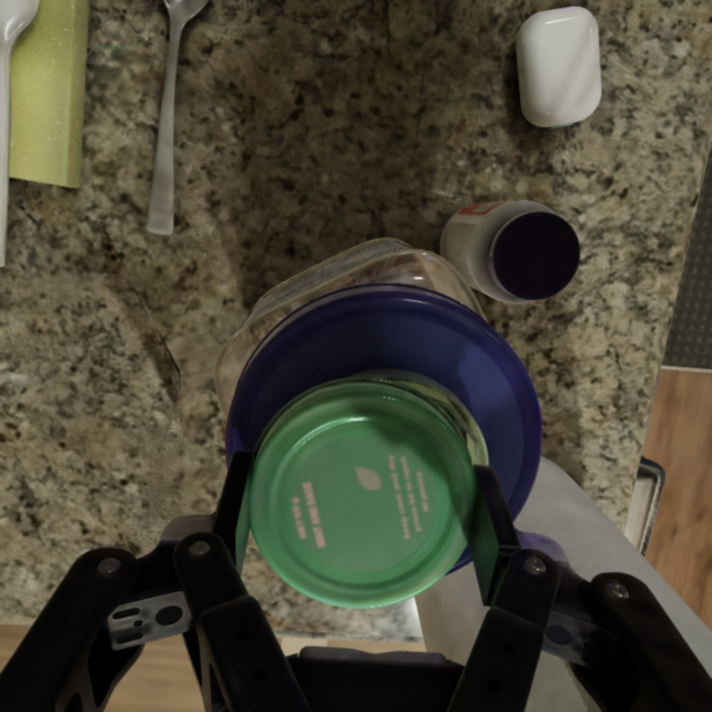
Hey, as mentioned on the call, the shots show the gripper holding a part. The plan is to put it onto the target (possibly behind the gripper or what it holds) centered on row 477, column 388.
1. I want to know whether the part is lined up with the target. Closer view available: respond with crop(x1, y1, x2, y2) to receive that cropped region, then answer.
crop(160, 250, 570, 660)
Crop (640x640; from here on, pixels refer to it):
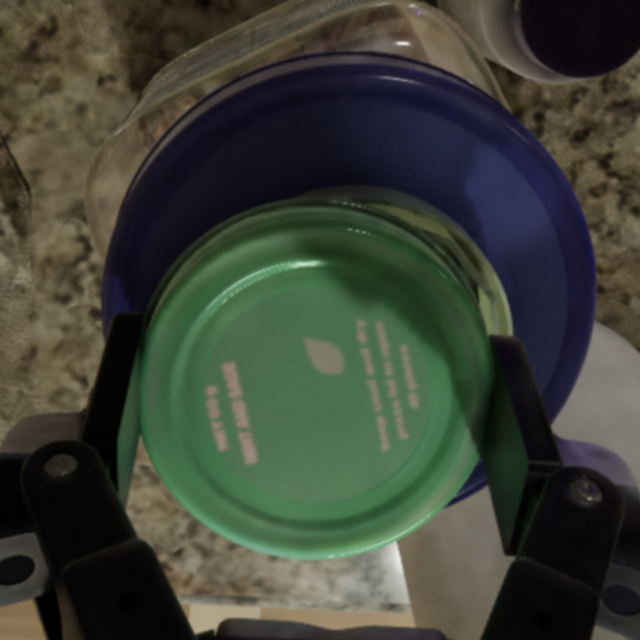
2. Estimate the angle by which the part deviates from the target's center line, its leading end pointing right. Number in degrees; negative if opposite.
0.5
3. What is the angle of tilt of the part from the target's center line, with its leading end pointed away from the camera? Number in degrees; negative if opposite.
3.9
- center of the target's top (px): [356, 354]
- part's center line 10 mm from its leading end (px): [315, 388]
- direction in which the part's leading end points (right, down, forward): [-0.03, -0.18, 0.98]
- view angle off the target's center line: 26.7°
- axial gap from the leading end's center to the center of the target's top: 5 mm
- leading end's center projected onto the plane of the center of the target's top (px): [312, 357]
